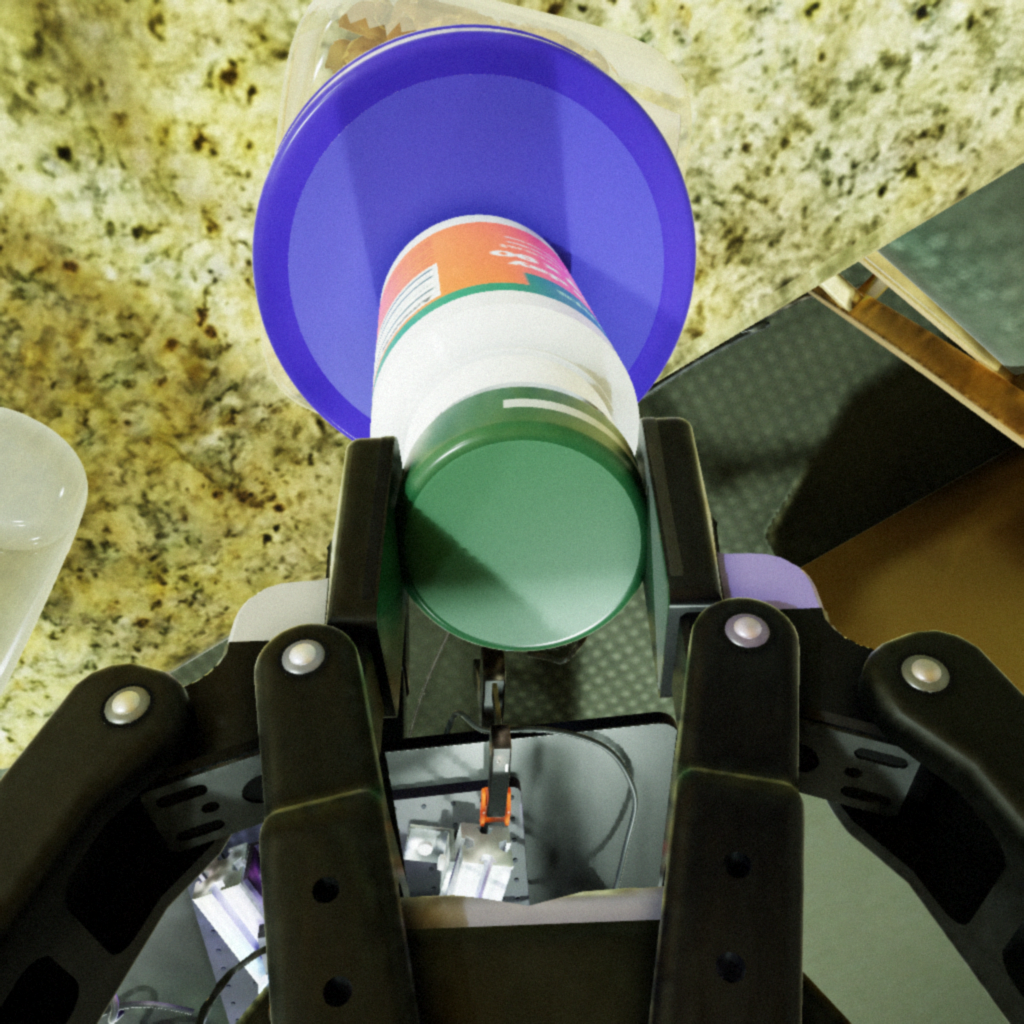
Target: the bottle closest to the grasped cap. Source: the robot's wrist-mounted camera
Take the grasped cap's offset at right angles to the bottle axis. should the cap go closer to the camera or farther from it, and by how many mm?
farther from the camera, 1.9 mm
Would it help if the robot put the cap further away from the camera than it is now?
Yes
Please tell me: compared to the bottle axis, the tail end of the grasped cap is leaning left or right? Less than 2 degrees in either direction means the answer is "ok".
left
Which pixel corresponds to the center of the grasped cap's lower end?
(520,500)
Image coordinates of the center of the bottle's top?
(518,489)
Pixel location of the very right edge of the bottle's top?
(630,463)
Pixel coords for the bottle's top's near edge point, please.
(494,384)
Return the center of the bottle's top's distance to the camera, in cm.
16.3 cm
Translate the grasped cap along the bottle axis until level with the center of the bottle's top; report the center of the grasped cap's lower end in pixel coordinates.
(515,479)
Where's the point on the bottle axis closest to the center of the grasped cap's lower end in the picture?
(523,510)
